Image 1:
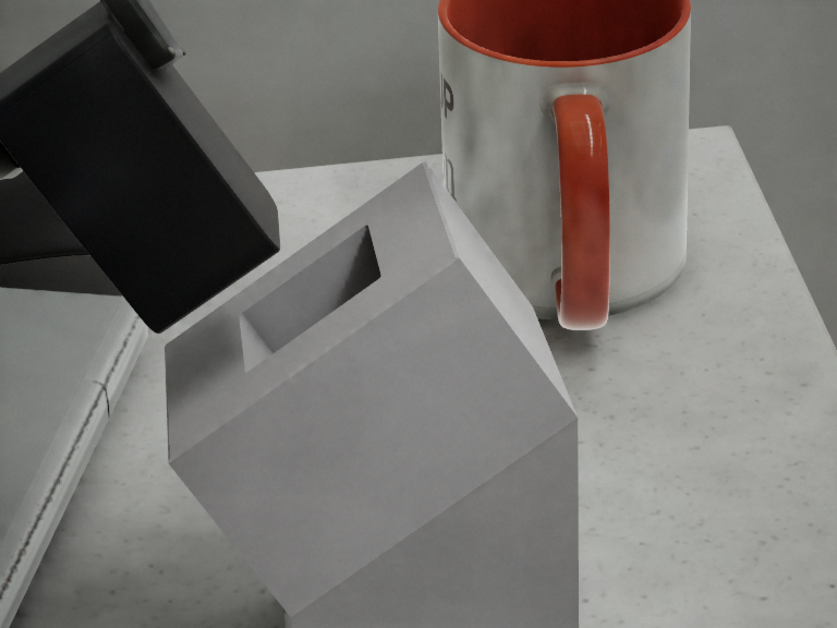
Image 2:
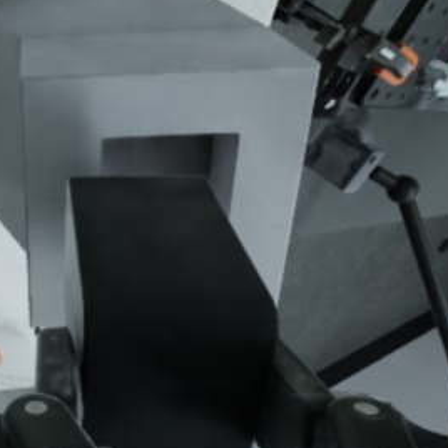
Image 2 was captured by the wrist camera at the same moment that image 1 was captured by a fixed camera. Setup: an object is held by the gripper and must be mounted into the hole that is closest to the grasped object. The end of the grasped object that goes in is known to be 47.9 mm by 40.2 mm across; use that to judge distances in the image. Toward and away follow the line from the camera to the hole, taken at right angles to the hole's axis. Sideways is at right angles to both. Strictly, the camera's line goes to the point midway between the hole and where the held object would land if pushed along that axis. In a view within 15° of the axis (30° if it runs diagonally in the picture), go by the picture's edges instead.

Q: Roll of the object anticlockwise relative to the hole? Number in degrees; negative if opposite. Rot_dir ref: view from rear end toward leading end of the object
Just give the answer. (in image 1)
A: -2

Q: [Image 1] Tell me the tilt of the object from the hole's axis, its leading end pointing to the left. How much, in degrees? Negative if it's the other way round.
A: 0

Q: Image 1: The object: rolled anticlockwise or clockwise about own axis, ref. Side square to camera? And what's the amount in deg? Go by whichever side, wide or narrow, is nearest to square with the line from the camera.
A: Clockwise, 11 degrees

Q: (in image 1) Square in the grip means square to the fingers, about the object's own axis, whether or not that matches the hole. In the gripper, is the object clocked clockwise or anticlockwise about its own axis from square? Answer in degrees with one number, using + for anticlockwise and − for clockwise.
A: 0

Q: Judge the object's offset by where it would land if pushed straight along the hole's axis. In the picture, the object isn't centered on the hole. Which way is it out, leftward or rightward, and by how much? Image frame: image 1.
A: Leftward, 14.7 mm

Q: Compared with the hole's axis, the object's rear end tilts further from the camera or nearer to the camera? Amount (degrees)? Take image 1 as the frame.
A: 0 degrees

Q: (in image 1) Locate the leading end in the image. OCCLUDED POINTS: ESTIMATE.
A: (220, 272)

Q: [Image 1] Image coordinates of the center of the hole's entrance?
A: (308, 296)

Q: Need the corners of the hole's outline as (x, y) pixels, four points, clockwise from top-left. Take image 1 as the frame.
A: (238, 315), (367, 223), (381, 277), (245, 373)

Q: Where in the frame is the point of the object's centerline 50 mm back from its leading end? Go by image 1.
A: (107, 126)

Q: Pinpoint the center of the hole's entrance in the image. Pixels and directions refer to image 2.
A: (165, 206)

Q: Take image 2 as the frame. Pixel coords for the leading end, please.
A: (128, 236)

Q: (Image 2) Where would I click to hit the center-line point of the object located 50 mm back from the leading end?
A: (152, 332)

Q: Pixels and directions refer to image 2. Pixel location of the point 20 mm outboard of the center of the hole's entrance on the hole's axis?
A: (176, 234)

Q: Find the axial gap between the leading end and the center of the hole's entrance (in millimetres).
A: 19.6 mm

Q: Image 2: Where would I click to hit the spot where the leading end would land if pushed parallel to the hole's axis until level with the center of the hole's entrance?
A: (121, 208)

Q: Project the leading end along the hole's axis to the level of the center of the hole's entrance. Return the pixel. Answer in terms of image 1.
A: (263, 328)
